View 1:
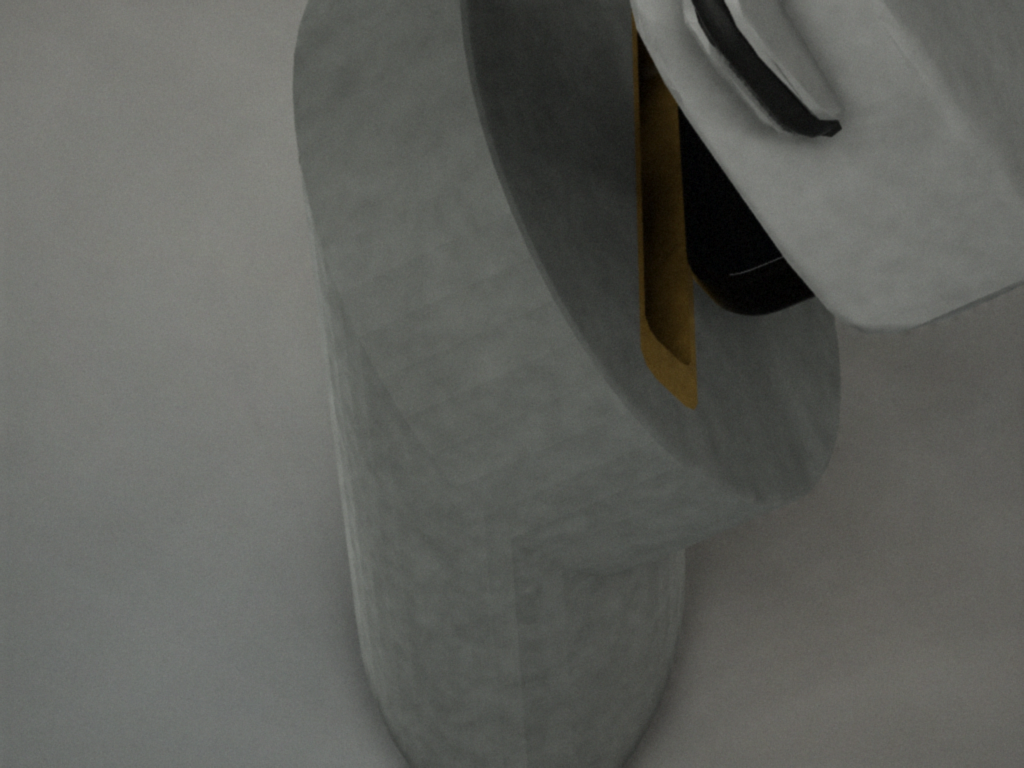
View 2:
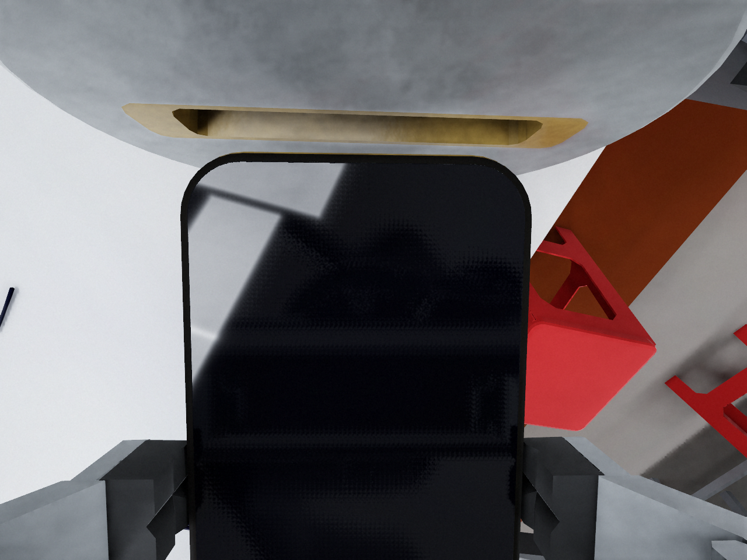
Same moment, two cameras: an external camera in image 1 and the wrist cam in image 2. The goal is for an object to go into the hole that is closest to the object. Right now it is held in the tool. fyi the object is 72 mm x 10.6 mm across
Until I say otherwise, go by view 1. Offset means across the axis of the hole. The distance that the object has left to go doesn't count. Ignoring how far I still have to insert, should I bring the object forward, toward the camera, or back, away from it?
I should bring it back.

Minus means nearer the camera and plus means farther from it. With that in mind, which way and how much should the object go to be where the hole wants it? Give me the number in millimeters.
+1.4 mm

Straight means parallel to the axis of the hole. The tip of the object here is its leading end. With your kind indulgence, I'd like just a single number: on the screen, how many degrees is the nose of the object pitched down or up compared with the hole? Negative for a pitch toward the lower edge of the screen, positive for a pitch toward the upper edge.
+2°

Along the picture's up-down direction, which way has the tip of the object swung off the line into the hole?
Upward

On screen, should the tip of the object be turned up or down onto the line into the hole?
down

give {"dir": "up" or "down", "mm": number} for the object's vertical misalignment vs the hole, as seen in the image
{"dir": "up", "mm": 0.8}

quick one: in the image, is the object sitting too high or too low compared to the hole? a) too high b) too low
a

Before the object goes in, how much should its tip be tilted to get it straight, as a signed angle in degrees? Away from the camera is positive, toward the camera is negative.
+2°

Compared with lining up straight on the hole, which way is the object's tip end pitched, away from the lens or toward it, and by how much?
Toward the lens, 2°
